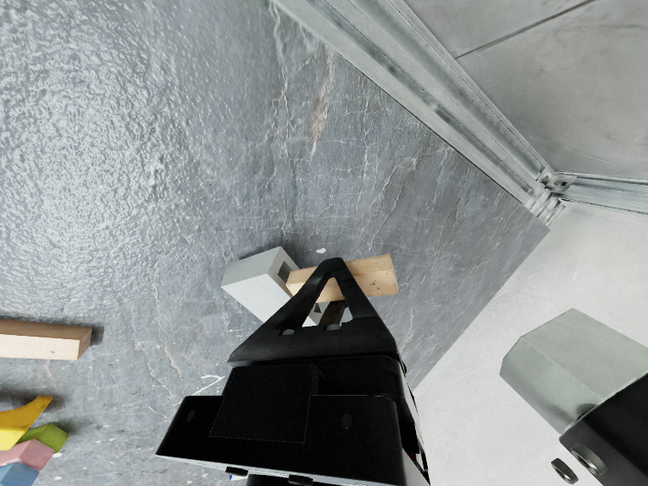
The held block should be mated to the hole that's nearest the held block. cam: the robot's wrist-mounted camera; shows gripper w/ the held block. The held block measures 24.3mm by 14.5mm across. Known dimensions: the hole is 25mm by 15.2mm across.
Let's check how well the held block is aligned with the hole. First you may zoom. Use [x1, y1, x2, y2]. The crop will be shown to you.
[260, 200, 440, 380]
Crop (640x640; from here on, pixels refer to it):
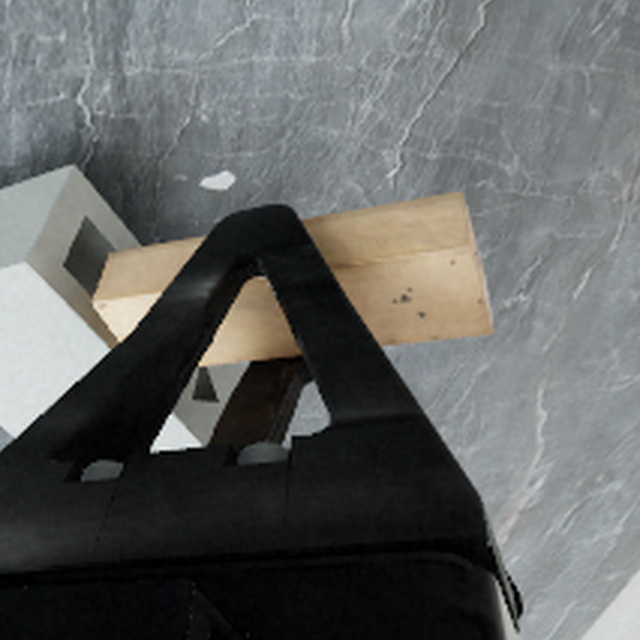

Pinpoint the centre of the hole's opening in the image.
(107, 276)

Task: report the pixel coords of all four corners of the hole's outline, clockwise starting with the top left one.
(85, 214), (145, 284), (128, 337), (62, 265)

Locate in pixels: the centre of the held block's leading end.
(125, 313)

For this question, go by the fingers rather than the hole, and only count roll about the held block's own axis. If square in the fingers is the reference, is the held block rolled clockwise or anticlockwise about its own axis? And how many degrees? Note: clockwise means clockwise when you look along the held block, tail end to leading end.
0°

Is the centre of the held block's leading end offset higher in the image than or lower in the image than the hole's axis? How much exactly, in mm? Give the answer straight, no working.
lower, 9 mm

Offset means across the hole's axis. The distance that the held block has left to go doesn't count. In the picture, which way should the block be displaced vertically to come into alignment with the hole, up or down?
Up

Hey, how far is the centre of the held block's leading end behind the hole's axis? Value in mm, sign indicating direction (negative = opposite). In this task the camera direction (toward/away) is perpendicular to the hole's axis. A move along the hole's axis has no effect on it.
0

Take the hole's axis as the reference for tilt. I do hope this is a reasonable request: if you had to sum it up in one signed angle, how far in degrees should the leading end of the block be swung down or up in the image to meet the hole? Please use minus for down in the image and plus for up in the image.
-4°

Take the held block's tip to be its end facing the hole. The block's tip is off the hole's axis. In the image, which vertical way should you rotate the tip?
Down

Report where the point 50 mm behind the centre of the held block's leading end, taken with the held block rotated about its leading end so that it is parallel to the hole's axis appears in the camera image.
(335, 265)

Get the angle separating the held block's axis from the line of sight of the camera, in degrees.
60°

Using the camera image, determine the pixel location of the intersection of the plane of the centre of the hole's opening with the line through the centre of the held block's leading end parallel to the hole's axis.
(114, 315)

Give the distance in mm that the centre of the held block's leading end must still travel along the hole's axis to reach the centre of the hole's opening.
3 mm

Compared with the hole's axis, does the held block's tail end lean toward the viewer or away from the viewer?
away

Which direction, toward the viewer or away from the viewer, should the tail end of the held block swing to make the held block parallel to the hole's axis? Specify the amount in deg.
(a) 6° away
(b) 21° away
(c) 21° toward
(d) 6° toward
d
